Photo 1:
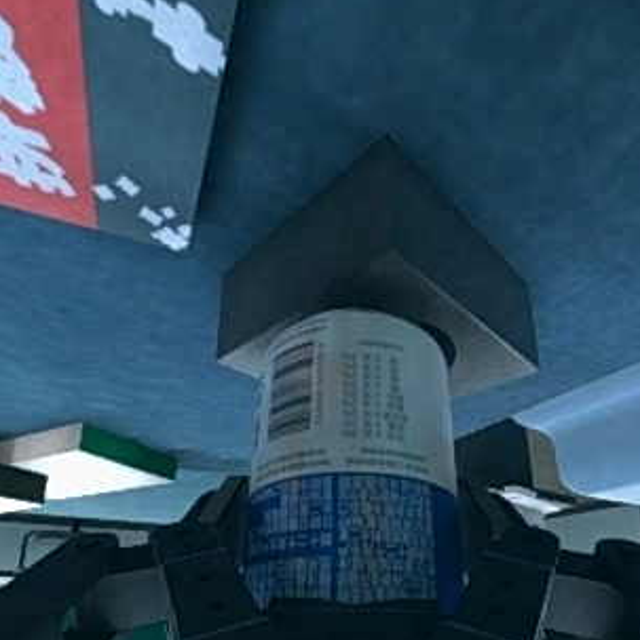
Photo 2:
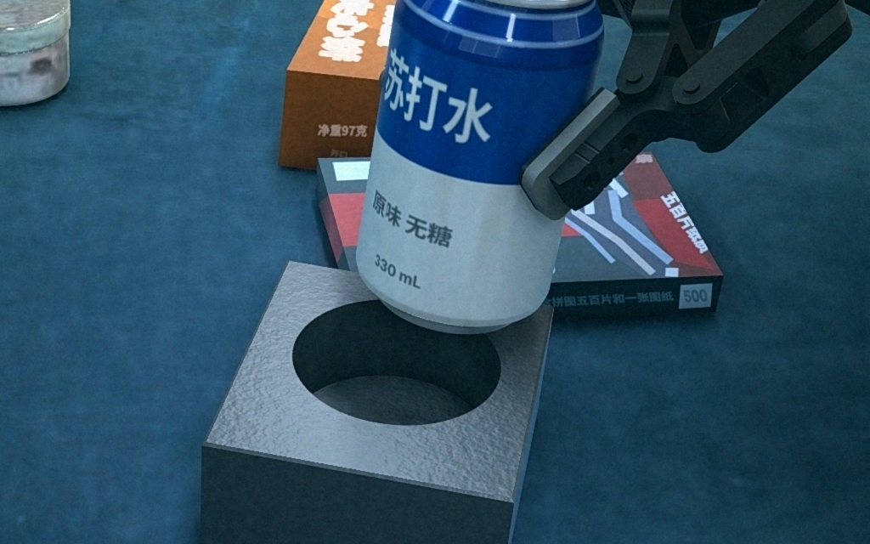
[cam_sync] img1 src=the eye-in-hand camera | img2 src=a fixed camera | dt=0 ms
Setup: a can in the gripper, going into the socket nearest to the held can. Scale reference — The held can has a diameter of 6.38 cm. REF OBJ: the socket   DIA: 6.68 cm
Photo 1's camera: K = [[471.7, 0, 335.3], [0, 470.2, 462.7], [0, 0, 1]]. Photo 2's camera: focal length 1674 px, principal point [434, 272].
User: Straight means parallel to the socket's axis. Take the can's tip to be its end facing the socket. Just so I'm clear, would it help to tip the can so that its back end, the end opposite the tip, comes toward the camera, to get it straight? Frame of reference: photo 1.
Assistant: No
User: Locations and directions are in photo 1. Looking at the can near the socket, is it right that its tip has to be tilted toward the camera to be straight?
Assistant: Yes
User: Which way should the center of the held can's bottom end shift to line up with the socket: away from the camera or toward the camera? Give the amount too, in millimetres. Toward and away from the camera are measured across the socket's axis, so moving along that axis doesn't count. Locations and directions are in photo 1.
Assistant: 26 mm away
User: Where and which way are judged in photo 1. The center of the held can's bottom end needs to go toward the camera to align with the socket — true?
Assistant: no
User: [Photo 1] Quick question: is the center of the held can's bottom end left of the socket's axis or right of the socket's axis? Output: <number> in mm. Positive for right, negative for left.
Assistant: -8
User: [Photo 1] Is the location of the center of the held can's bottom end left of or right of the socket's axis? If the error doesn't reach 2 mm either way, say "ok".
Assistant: left
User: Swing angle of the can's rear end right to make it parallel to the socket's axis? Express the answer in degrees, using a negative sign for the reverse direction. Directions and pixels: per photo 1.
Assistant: 1
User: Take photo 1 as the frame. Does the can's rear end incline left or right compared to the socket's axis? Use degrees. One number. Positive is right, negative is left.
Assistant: -1
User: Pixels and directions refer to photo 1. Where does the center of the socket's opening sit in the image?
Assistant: [373, 362]
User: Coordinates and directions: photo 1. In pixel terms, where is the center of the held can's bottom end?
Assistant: [353, 353]
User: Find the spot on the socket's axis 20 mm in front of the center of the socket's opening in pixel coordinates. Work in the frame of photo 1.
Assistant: [374, 406]
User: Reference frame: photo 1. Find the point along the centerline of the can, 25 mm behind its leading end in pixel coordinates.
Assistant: [352, 415]
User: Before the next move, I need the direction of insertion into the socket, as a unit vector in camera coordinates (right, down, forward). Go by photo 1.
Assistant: [0.00, -0.96, 0.29]
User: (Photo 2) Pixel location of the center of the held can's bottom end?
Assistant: [447, 295]
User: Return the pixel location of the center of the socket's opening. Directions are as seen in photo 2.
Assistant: [397, 359]
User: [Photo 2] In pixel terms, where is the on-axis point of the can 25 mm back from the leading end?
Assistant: [460, 228]
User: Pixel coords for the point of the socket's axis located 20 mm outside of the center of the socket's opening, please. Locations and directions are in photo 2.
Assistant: [401, 307]
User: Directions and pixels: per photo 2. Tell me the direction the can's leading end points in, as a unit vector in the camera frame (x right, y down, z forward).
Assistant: [-0.16, 0.86, 0.49]
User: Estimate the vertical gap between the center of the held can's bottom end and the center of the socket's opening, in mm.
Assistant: 11
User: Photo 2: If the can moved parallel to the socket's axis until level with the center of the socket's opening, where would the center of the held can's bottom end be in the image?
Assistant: [444, 321]
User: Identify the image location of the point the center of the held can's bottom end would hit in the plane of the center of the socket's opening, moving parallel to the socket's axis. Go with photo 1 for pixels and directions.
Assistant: [352, 327]
